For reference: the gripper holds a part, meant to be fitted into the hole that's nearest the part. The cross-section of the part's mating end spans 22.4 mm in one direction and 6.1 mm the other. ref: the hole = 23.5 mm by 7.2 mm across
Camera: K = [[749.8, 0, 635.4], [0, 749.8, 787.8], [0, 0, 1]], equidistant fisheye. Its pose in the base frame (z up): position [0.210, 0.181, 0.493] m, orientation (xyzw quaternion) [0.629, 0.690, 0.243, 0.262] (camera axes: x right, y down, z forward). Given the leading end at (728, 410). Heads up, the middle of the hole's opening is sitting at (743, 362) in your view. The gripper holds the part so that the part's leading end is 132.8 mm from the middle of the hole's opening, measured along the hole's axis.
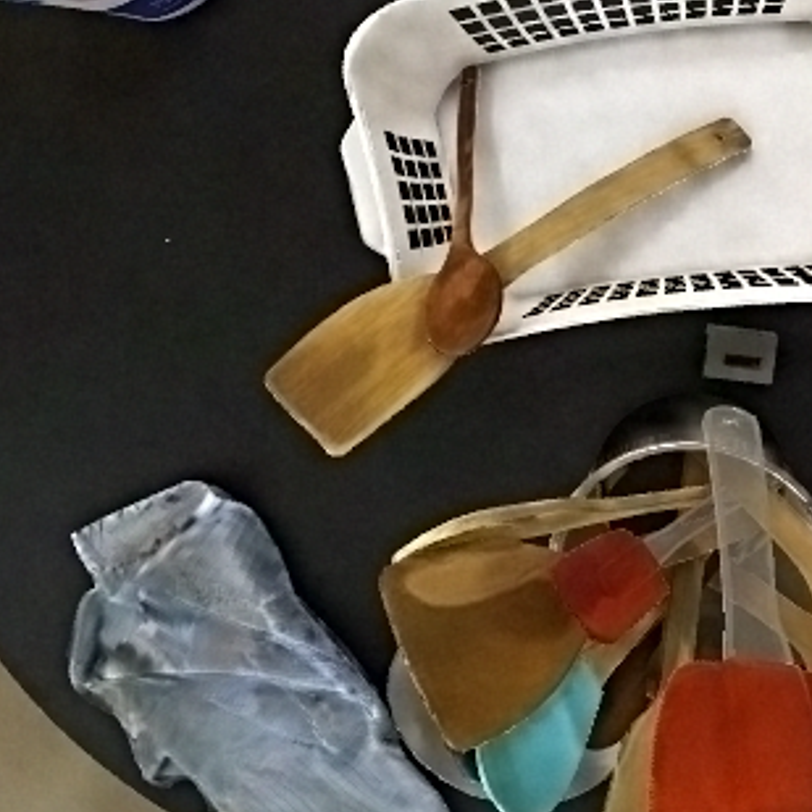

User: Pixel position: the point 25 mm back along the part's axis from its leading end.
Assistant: (732, 434)

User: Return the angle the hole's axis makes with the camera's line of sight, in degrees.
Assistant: 10

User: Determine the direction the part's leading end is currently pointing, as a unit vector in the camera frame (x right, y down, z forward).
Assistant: [0.04, -0.80, 0.59]

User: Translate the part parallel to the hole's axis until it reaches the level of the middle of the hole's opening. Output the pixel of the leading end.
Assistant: (715, 363)

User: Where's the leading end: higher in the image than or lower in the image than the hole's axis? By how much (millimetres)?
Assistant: 2 mm lower

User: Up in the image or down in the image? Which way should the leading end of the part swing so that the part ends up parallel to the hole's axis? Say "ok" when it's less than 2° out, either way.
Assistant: Down

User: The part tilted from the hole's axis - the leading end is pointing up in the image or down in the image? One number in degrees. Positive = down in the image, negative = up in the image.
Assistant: -12

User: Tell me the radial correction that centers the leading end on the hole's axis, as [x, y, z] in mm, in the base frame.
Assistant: [-2.7, 16.1, 0.0]

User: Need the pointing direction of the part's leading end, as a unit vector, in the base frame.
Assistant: [-0.20, -0.03, -0.98]

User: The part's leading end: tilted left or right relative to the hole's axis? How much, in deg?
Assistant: 1° left

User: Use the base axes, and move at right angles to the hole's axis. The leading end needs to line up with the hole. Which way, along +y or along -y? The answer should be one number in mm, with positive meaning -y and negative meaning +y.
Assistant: -16

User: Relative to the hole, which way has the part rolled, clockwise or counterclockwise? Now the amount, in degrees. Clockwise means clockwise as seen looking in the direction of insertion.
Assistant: 0°
